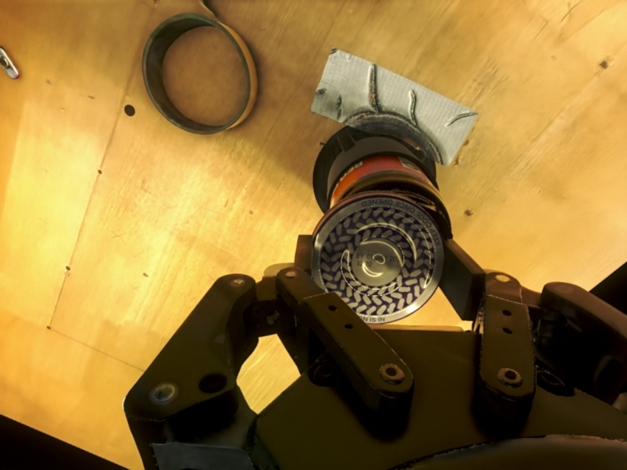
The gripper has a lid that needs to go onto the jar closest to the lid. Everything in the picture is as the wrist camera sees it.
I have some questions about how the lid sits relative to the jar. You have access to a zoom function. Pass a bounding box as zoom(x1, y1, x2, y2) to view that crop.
zoom(270, 110, 560, 400)
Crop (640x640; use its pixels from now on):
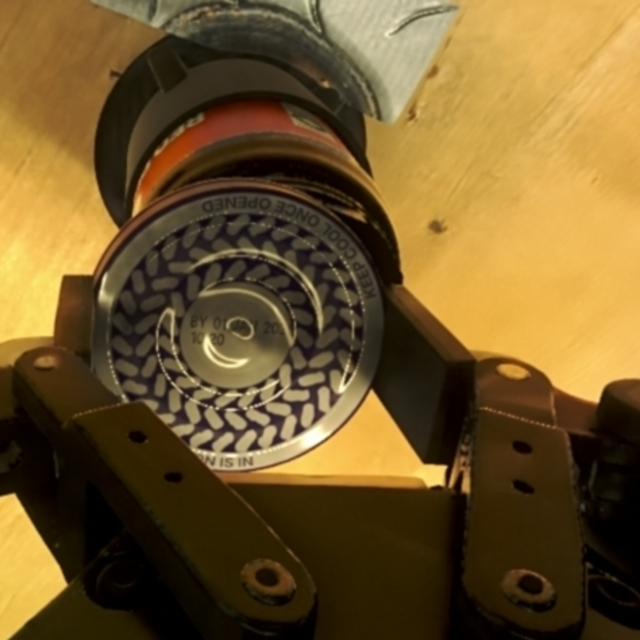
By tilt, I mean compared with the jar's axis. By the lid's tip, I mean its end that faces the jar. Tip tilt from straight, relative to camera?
9° away from the camera.
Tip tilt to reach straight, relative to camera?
9° toward the camera.
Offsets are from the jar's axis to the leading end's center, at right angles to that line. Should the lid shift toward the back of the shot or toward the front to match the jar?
Toward the back
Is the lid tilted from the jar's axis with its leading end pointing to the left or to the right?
left
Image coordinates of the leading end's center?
[229, 324]
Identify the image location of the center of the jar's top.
[274, 317]
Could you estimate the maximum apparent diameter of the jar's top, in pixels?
258
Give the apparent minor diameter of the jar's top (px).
219
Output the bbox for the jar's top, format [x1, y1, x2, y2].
[149, 199, 403, 419]
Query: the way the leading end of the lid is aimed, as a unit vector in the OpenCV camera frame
[0.00, -0.25, 0.97]
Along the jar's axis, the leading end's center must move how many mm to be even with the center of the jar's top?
7 mm
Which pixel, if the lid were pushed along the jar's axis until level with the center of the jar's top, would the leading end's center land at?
[226, 309]
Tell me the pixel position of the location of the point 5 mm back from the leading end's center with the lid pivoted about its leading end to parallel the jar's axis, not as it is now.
[230, 335]
